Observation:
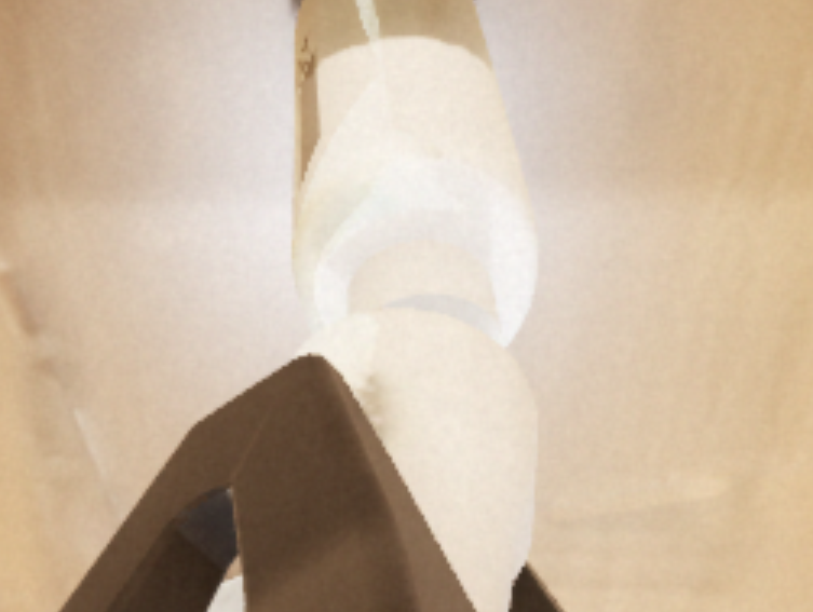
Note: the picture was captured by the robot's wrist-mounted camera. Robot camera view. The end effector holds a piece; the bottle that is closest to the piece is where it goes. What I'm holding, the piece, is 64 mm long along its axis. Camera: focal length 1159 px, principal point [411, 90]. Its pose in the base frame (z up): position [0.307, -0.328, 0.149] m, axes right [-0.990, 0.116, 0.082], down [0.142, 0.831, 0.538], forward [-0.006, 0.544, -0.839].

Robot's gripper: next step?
Swing the piece's tail end 10° right and 5° farther from the camera, pivoting on its leading end. Shift the piece 2 mm right and 2 mm farther from the camera. Then push it straight on.
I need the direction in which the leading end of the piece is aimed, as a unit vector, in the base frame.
[-0.17, 0.08, -0.98]
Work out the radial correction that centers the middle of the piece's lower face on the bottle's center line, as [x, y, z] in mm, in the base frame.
[-2.2, 2.2, 0.0]
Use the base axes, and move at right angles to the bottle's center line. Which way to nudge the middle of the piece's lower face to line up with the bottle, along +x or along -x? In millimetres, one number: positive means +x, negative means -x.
-2
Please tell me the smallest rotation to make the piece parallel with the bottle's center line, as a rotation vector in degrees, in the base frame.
[-5, -10, 0]
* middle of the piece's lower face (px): [408, 406]
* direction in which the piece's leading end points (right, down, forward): [0.10, -0.48, 0.87]
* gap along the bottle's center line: 9 mm
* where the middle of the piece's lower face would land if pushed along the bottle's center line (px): [401, 339]
